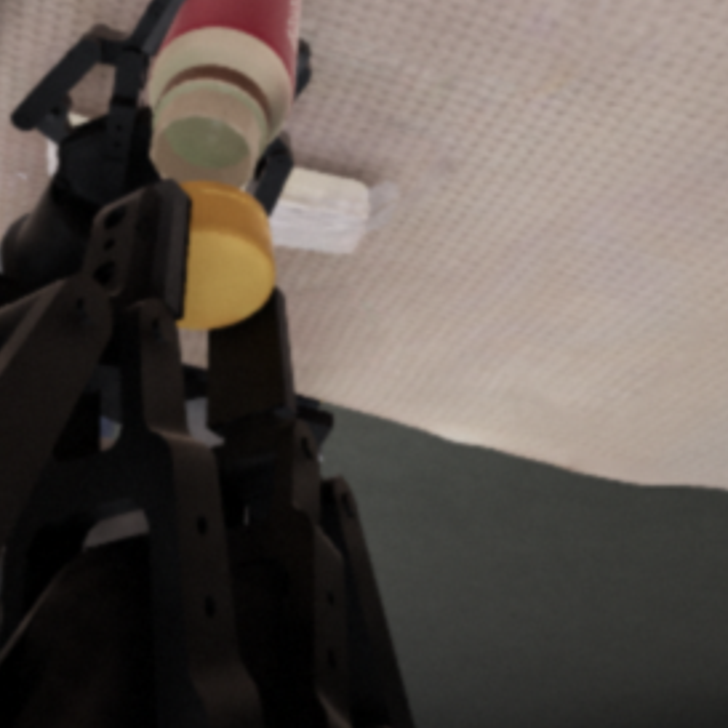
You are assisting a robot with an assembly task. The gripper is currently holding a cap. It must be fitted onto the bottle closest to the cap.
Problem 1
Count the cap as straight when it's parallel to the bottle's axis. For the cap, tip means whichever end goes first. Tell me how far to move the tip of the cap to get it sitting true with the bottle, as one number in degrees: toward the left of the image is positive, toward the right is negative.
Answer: -11°

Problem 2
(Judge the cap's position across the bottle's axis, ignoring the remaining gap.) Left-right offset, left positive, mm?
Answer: -4.5 mm

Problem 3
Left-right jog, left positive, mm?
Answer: 4.5 mm

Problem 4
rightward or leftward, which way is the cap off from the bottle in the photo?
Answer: rightward

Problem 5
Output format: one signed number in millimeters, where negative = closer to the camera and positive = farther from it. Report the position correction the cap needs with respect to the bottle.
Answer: -6.9

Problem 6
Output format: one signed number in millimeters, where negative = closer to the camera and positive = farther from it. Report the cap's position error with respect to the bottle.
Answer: 6.9

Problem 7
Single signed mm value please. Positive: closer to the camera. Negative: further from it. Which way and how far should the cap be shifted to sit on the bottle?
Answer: 6.9
